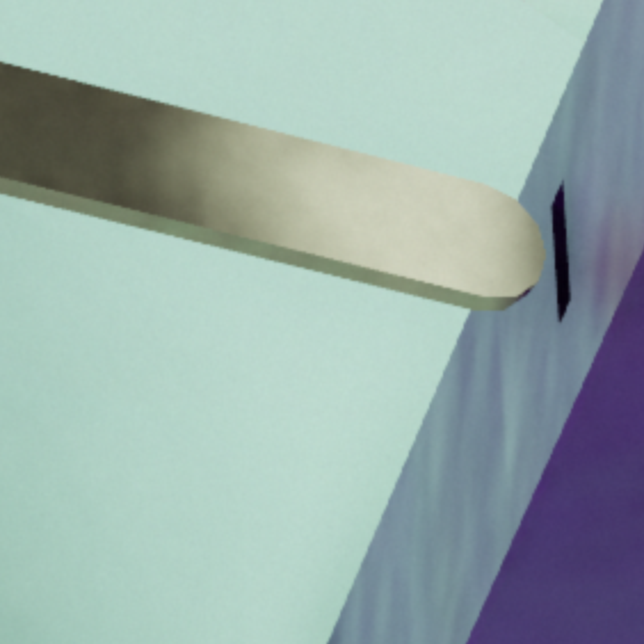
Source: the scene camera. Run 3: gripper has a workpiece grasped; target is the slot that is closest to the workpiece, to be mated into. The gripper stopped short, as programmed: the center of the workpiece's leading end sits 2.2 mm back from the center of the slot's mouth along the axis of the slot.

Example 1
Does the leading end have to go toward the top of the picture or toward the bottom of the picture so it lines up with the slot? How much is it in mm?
0.9 mm up

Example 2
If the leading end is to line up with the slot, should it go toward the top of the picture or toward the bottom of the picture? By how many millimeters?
0.9 mm up

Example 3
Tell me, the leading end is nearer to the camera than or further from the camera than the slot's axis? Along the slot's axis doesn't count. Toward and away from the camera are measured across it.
Nearer

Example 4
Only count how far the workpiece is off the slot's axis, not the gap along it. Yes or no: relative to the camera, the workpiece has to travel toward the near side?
No

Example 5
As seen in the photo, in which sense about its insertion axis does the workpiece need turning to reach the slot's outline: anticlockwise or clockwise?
anticlockwise

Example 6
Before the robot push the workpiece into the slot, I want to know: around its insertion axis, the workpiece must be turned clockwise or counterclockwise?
Counterclockwise

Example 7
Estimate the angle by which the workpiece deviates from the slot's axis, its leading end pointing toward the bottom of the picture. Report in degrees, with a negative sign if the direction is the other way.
7

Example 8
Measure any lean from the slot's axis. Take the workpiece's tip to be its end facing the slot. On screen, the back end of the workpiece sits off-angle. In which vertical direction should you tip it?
Down

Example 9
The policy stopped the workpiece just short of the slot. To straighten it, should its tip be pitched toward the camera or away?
Its tip should be pitched toward the camera.

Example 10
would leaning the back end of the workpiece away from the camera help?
yes
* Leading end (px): [540, 262]
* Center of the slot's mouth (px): [560, 252]
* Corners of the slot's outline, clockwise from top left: [562, 179], [570, 299], [558, 326], [551, 206]
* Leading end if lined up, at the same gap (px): [531, 249]
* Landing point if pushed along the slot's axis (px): [569, 265]
